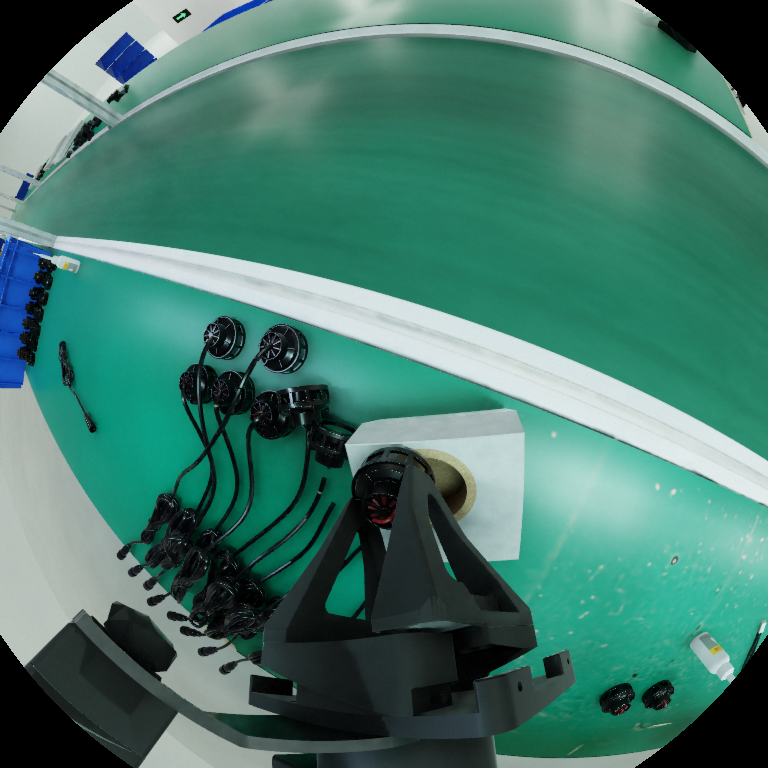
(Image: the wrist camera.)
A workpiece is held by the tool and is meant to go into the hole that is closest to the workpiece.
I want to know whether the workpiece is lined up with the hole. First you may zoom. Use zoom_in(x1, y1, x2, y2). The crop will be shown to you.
zoom_in(260, 380, 490, 610)
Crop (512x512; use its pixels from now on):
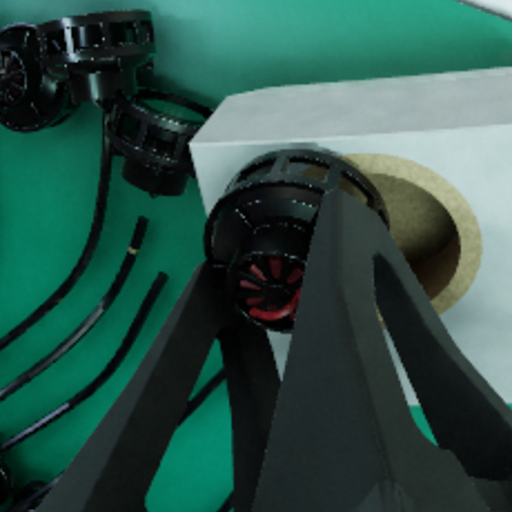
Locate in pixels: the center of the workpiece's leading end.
(305, 221)
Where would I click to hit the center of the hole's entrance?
(372, 248)
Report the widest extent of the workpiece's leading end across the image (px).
169 px
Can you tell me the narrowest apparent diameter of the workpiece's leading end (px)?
135 px
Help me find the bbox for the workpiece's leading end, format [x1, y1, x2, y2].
[224, 147, 390, 286]
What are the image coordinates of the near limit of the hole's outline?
(397, 176)
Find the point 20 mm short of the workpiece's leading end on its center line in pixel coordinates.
(284, 276)
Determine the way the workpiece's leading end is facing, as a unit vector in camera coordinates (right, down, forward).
[0.24, -0.30, 0.92]
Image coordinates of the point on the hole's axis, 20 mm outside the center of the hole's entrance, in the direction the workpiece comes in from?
(359, 302)
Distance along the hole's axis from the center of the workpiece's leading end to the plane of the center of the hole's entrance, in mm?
3 mm
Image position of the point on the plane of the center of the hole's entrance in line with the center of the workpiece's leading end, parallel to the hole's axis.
(307, 215)
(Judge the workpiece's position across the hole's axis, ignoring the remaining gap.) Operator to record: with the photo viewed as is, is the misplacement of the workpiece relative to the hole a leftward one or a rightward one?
Leftward
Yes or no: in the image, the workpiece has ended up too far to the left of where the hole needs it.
Yes
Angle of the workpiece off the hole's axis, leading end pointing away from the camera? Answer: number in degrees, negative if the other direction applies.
-1.1
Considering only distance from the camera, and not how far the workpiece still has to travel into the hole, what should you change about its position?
Move it farther from the camera
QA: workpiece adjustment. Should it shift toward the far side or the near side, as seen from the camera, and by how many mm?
Far side, 4 mm
